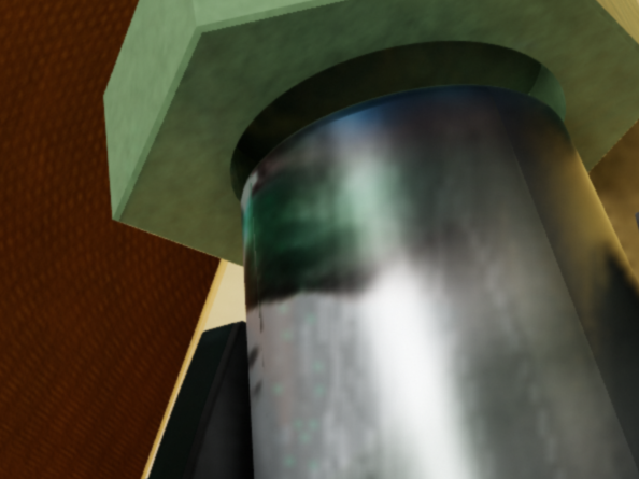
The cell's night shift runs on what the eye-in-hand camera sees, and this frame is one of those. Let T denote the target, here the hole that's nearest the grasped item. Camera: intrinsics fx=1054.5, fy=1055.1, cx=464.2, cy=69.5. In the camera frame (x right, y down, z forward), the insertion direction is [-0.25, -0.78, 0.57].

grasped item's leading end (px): (404, 165)
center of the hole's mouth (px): (403, 150)
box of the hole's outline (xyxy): [230, 40, 565, 238]
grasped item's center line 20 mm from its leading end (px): (433, 280)
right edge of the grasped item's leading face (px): (559, 124)
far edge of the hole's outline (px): (423, 227)
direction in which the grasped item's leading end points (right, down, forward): [-0.25, -0.84, 0.49]
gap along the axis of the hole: 3 mm
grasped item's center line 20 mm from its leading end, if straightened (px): (433, 274)
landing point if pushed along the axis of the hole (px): (400, 150)

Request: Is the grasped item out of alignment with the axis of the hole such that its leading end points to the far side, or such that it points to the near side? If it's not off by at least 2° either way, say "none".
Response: near side

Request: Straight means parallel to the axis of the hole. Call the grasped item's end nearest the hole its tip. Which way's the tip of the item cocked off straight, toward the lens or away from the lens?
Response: Toward
